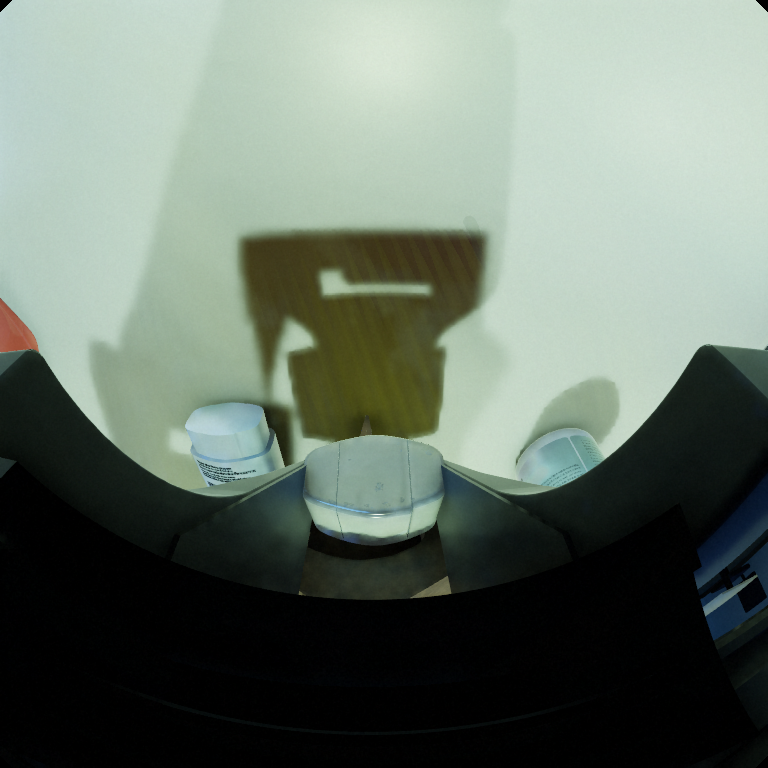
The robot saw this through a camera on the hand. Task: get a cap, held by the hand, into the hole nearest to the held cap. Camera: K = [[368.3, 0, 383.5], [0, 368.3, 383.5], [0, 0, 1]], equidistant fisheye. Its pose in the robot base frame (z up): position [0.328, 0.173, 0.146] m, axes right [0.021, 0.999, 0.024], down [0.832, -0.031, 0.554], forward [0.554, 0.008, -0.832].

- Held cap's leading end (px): (374, 507)
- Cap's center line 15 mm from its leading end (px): (373, 488)
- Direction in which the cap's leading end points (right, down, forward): [0.00, 0.69, 0.73]
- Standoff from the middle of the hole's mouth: 0.0050 m
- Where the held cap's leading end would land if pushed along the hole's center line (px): (375, 514)
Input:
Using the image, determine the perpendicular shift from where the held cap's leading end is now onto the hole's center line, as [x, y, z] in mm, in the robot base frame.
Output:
[0.0, -5.2, 3.9]
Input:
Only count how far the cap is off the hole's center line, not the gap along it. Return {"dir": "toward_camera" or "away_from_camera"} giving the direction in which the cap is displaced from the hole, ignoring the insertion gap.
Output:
{"dir": "away_from_camera"}
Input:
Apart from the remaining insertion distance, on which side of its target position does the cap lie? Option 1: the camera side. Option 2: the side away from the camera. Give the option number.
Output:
2
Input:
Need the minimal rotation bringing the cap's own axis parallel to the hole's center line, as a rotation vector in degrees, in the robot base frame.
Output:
[0, -13, 1]
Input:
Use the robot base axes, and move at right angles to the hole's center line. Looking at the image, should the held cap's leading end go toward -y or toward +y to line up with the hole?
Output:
-y
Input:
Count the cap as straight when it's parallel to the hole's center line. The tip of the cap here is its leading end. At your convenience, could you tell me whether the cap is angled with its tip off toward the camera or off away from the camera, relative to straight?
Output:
Away
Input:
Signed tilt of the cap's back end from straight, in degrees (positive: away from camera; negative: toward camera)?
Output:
-13°
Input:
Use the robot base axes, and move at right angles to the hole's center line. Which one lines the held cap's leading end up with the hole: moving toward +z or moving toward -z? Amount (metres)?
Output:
+z, 0.0039 m
